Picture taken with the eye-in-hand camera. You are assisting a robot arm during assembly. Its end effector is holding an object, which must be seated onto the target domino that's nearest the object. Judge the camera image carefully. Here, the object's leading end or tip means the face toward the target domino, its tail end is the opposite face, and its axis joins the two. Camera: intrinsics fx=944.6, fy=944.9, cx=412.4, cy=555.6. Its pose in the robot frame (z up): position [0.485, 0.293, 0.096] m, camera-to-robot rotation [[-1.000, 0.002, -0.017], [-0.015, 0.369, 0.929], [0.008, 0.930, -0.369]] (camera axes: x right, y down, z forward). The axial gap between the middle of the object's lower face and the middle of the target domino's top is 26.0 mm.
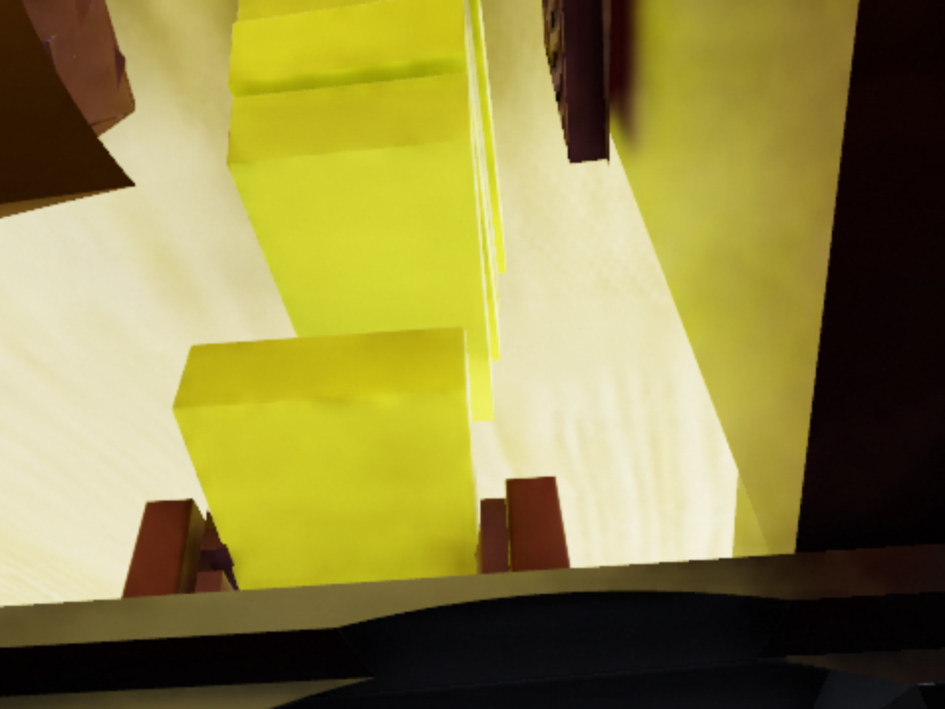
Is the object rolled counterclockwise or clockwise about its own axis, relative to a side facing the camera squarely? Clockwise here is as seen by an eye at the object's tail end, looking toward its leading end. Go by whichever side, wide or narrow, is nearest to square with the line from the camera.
counterclockwise

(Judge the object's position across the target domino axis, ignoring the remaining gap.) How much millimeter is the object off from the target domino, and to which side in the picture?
1.7 mm to the left

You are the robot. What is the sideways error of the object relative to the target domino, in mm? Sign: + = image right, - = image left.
-1.7 mm

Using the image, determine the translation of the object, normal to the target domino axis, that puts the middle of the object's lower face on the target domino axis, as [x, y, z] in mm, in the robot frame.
[-1.6, 2.7, 0.0]

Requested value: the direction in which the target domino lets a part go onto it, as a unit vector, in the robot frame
[0.00, 0.00, -1.00]

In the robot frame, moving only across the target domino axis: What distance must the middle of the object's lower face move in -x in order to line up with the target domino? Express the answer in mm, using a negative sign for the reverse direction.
+1.6

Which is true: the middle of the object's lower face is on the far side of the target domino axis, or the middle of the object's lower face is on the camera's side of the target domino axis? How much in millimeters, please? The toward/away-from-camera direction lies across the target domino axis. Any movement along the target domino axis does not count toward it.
2.7 mm to the camera's side

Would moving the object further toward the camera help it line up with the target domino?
No

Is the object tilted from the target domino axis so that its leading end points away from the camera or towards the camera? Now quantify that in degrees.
20° away

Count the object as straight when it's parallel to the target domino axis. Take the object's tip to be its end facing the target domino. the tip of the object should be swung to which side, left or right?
left
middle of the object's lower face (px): [368, 543]
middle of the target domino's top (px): [387, 319]
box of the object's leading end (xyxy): [189, 323, 490, 687]
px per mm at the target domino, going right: 9.8
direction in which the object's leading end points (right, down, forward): [0.03, -0.75, 0.66]
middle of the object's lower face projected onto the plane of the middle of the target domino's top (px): [370, 302]
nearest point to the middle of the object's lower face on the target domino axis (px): [386, 554]
